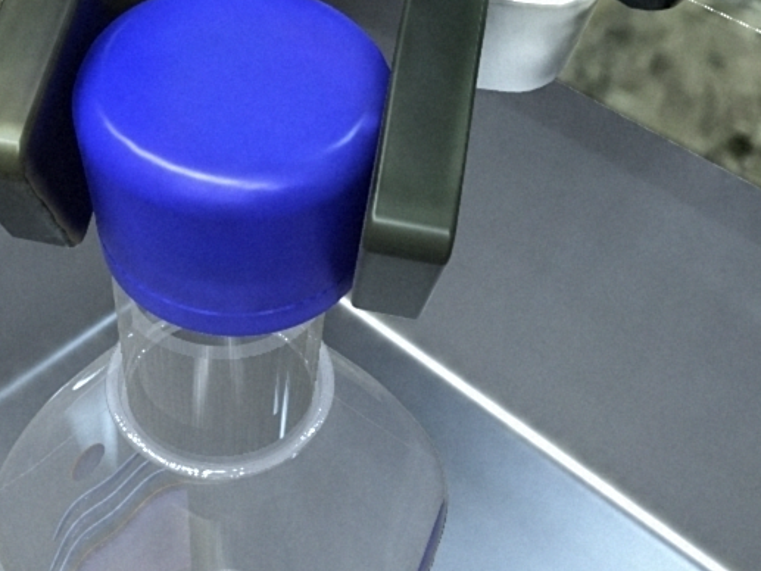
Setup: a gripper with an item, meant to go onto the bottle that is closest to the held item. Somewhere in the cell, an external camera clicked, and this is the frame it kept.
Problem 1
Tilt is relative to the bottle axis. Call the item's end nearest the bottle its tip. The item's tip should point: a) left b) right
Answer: a
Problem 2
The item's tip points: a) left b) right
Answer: b
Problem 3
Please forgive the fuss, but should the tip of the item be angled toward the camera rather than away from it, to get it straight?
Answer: Yes
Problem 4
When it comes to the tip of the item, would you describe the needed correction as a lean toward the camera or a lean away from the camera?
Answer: Toward
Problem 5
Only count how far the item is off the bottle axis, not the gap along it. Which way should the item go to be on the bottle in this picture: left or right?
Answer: left
